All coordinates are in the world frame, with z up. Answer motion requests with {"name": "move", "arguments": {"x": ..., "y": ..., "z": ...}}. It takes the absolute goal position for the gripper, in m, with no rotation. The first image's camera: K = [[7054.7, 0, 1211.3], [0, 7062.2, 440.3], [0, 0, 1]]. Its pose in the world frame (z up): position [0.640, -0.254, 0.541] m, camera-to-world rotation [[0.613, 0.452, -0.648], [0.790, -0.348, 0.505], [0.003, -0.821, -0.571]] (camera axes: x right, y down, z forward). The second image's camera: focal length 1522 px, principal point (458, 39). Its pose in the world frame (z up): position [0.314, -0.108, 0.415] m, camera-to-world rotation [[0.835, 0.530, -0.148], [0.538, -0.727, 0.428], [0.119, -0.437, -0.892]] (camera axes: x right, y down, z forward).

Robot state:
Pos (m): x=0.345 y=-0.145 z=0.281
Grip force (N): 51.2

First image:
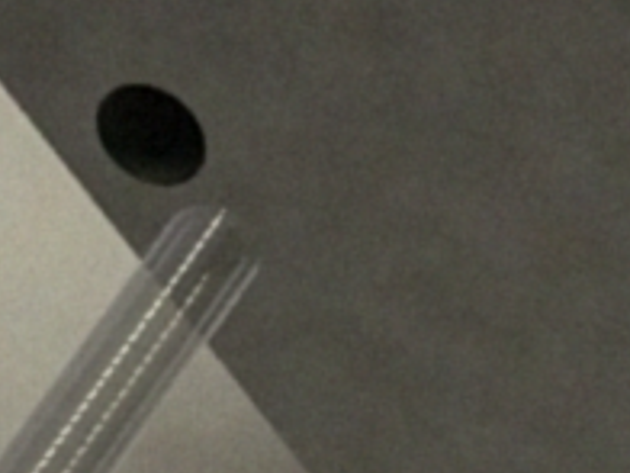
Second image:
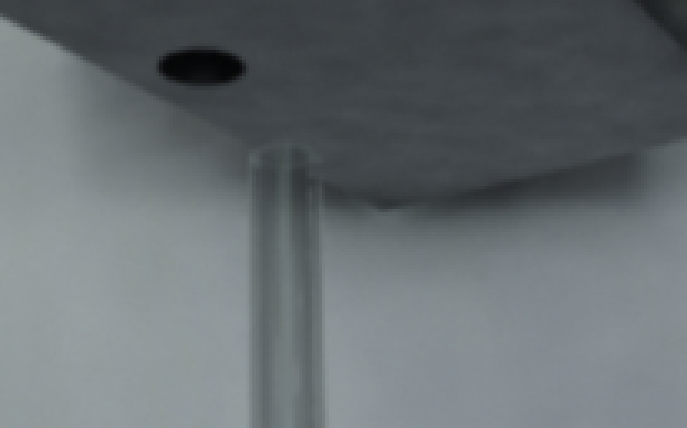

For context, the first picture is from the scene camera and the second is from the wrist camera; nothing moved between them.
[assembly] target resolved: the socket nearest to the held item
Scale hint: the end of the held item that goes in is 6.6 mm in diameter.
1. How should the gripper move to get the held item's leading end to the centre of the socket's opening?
{"name": "move", "arguments": {"x": 0.334, "y": -0.143, "z": 0.284}}

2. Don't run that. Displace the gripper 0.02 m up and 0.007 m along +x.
{"name": "move", "arguments": {"x": 0.352, "y": -0.145, "z": 0.301}}
